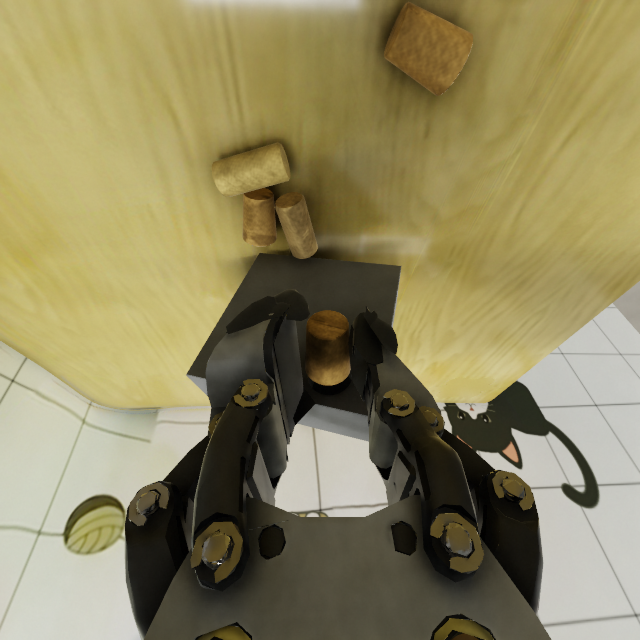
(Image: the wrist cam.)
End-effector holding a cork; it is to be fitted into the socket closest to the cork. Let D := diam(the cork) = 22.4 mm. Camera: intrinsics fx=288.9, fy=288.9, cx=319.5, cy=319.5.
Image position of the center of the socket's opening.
(329,373)

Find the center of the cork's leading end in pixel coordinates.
(327,366)

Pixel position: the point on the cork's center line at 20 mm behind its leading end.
(327,340)

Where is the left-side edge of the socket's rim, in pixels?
(307,378)

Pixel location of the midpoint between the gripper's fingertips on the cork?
(326,327)

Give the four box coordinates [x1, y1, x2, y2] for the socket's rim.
[307, 354, 352, 395]

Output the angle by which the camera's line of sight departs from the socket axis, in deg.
27.9

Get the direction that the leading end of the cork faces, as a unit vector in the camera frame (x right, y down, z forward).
[0.02, 0.70, 0.71]

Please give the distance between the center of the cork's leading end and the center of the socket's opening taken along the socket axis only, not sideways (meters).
0.0079

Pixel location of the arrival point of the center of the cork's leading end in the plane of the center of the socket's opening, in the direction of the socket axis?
(329,373)

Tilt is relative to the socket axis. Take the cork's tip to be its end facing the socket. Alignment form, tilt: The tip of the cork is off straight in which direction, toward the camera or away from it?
The tip is off straight by 5.4° toward the camera.

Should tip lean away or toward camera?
away

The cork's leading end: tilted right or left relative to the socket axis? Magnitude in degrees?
6.4° left

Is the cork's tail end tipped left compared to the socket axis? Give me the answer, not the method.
No

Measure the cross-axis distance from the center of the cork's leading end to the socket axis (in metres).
0.0002
